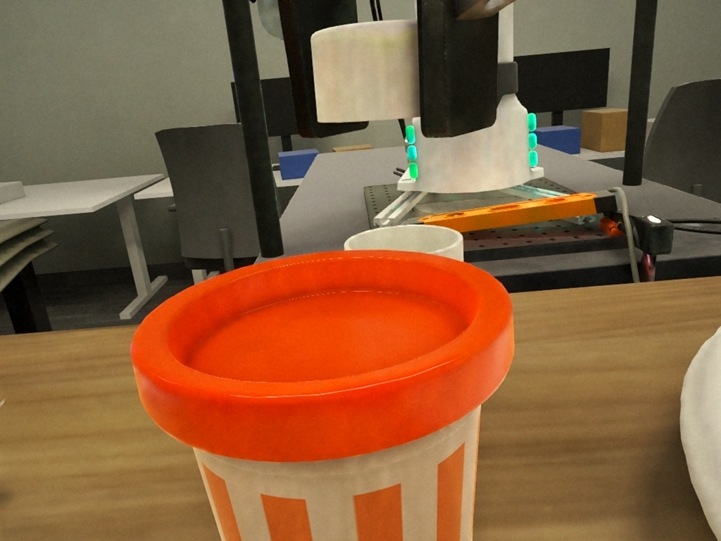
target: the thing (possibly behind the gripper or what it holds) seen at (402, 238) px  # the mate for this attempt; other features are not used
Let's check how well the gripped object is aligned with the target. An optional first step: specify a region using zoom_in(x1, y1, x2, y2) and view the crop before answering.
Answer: zoom_in(270, 0, 590, 320)
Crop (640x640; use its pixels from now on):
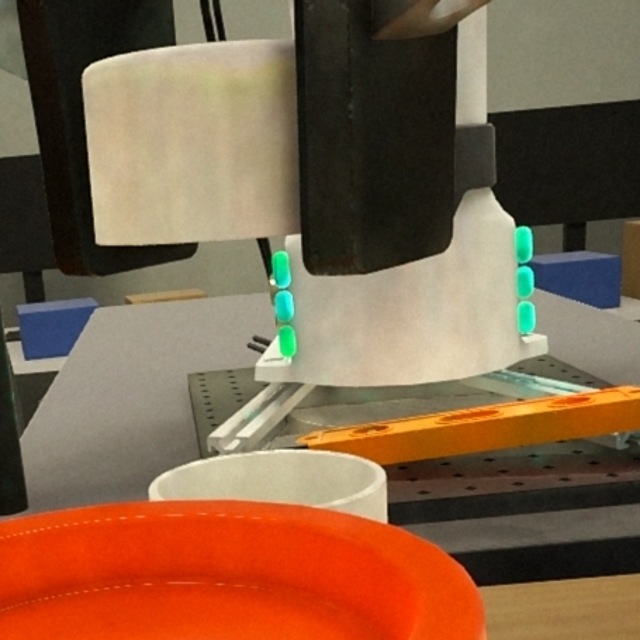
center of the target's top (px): [266, 477]
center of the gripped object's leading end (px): [230, 235]
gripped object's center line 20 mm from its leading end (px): [220, 56]
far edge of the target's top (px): [263, 448]
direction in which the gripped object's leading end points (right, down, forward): [0.07, 0.95, 0.31]
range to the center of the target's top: 13.5 cm
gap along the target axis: 29 mm
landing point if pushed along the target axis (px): [246, 466]
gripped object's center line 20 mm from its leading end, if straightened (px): [218, 56]
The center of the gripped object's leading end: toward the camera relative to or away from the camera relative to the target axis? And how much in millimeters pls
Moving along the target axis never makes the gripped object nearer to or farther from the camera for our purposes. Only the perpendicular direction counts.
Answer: away, 6 mm
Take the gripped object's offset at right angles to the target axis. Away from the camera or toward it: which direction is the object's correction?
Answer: Toward the camera.
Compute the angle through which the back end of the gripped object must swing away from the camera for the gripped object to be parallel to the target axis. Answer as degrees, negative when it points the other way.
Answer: -1
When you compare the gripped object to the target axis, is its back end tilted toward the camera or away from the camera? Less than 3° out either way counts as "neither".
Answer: neither
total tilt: 1°
